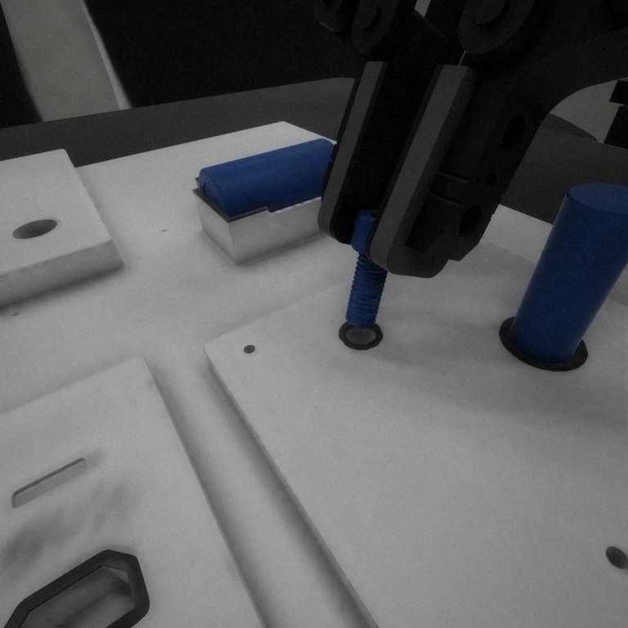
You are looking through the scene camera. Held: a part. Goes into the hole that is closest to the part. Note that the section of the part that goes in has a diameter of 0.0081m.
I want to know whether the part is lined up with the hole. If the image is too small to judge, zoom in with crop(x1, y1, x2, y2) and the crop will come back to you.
crop(260, 210, 430, 380)
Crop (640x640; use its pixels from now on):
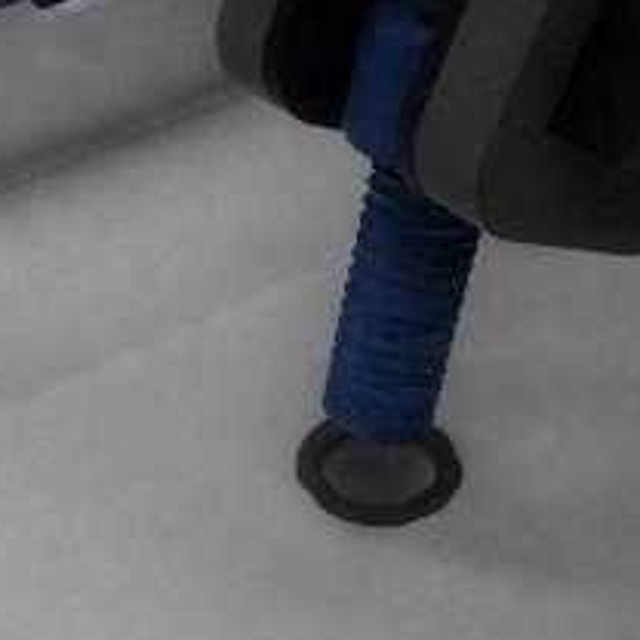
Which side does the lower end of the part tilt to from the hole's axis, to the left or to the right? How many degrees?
Left, 8.6°
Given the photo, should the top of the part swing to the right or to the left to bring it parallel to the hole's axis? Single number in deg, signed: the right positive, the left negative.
-8.6
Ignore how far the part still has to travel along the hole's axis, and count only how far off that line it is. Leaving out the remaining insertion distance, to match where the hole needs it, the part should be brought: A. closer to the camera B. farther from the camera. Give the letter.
B
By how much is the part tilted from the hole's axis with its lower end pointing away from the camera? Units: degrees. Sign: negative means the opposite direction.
-12.0
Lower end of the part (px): [375, 416]
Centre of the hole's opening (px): [378, 464]
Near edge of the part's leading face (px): [376, 446]
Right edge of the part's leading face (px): [432, 426]
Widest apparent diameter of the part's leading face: 113 px
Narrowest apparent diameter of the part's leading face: 56 px
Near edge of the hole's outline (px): [376, 505]
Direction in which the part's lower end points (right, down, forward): [-0.13, 0.86, 0.50]
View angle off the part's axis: 60.1°
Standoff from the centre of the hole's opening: 7.5 mm
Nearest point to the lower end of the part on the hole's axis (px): [382, 390]
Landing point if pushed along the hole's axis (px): [372, 490]
